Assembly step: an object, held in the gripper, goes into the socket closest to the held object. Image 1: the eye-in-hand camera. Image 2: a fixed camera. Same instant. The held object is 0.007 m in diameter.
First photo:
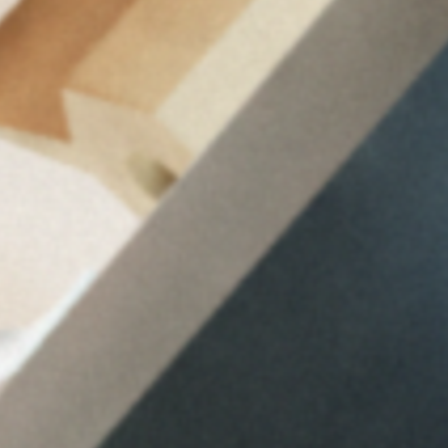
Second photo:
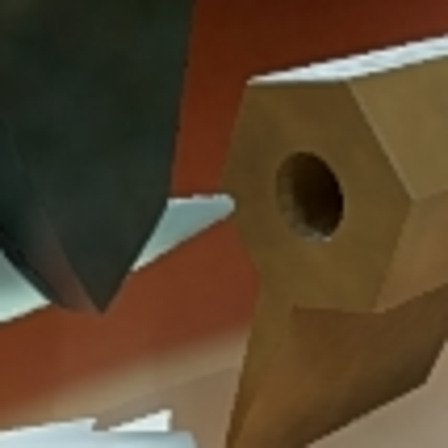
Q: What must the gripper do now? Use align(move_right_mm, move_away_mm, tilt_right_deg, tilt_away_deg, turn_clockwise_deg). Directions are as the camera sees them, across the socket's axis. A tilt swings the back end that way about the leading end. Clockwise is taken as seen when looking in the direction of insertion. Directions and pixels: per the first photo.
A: align(-0.4, 1.7, -10, 1, 0)

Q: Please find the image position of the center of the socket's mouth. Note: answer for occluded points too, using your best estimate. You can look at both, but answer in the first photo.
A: [163, 187]

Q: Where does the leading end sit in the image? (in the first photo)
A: [94, 273]

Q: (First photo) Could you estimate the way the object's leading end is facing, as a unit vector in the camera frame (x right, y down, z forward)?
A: [0.47, -0.77, 0.43]

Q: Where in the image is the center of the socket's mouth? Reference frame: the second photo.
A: [308, 196]

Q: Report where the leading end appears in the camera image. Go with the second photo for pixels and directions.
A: [228, 204]

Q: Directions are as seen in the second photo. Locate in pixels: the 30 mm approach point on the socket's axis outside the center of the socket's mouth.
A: [78, 271]

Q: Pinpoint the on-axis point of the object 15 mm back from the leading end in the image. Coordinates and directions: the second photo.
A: [128, 235]

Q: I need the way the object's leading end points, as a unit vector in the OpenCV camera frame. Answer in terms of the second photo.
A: [0.47, -0.16, 0.87]

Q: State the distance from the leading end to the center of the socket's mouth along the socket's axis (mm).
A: 11.5

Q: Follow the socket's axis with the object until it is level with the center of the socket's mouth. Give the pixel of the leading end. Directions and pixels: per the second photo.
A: [306, 180]

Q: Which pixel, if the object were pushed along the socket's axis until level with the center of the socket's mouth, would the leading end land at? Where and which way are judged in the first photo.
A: [170, 184]
